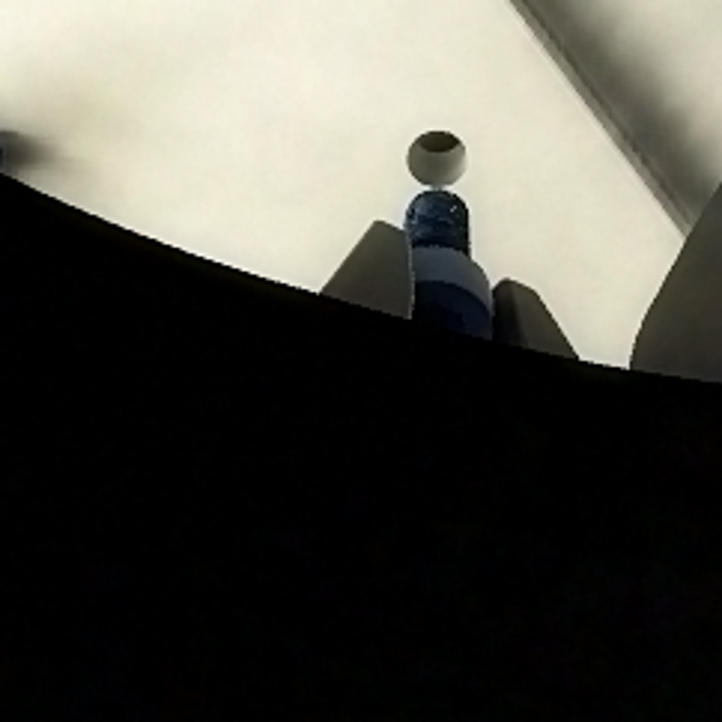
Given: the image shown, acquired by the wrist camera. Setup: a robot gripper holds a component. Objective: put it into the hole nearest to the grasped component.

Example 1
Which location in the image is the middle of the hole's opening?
(437, 159)

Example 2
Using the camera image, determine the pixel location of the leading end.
(437, 215)

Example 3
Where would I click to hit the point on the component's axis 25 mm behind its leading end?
(434, 317)

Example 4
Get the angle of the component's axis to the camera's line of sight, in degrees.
25.9 degrees

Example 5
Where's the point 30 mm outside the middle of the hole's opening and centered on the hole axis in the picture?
(436, 249)

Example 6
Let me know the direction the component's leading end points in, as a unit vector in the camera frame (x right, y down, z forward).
[0.01, -0.34, 0.94]

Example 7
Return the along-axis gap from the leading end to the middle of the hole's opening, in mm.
27.3 mm

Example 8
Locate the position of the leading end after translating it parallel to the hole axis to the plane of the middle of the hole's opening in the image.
(438, 138)

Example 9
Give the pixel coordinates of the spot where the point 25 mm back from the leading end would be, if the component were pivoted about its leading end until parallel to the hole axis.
(436, 313)

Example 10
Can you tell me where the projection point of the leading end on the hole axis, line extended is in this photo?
(436, 240)

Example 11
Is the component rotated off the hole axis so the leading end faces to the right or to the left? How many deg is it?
right, 0.5 degrees

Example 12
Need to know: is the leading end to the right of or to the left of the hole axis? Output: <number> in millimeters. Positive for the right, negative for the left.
0.0

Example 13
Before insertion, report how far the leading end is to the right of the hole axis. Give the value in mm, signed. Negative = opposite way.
0.0

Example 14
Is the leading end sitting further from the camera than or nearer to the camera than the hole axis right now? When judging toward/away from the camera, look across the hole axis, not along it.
nearer

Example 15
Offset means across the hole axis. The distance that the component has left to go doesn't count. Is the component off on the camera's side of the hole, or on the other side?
the camera's side
